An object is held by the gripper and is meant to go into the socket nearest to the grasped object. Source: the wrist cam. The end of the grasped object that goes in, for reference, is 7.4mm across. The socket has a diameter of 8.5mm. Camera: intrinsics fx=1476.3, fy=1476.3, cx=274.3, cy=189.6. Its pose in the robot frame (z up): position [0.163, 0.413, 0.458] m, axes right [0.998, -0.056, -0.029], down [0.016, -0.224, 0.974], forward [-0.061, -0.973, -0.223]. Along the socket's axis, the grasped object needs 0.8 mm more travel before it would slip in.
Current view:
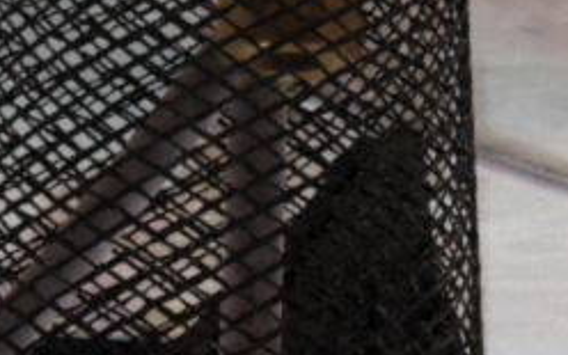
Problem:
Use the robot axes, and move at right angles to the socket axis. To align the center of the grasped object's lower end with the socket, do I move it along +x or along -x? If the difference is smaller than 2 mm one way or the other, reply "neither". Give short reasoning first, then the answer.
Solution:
Move right ≈ 3.7 mm, along [1.00, -0.07, 0.00]
Move farther from the camera ≈ -3.4 mm, along [-0.07, -1.00, 0.00]
x: 3.7 × 1.0 + -3.4 × -0.07 = 3.9 mm
Final answer: +x

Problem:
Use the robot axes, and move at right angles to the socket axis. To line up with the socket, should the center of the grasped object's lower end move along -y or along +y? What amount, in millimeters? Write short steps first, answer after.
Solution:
Move right ≈ 3.7 mm, along [1.00, -0.07, 0.00]
Move farther from the camera ≈ -3.4 mm, along [-0.07, -1.00, 0.00]
y: 3.7 × -0.07 + -3.4 × -1.0 = 3.1 mm
Final answer: +y, 3.1 mm

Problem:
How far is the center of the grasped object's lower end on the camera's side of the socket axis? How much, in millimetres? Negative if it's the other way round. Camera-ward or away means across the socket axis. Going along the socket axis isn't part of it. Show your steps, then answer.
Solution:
Leading end at (259, 76), socket at (288, 62)
Gap along the axis ≈ 0.8 mm
Pushed straight in, it lands at (259, 70)
Its miss has a component of 8.1 px farther from the camera
Scale that way ≈ 2.38 px/mm
Offset = 8.1 / 2.38 = 3.4 mm
Final answer: -3.4

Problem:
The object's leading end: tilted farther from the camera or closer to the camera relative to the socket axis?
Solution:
Farther

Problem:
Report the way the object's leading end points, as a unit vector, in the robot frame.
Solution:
[-0.02, -0.21, -0.98]

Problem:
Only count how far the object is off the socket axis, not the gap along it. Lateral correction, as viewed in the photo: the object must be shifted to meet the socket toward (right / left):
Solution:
Right

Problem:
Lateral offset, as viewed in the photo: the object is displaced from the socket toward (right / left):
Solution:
Left

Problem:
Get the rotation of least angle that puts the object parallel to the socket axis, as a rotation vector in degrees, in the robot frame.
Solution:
[12, -1, 0]

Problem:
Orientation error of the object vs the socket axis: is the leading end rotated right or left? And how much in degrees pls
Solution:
0°

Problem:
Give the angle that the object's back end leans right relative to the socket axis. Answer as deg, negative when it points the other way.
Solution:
0

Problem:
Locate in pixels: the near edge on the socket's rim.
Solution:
(289, 52)

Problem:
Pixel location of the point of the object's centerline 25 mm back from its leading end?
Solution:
(253, 255)

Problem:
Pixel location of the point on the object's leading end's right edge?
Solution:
(282, 77)

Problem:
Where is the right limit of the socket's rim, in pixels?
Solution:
(322, 63)

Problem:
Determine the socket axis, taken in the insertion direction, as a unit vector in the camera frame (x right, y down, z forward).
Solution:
[0.03, -0.97, 0.22]

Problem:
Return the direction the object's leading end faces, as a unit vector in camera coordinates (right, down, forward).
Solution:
[0.02, -0.91, 0.42]

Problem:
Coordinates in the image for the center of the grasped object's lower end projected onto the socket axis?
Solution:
(288, 69)

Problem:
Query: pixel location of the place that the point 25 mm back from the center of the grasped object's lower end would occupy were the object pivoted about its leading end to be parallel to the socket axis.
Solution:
(252, 267)
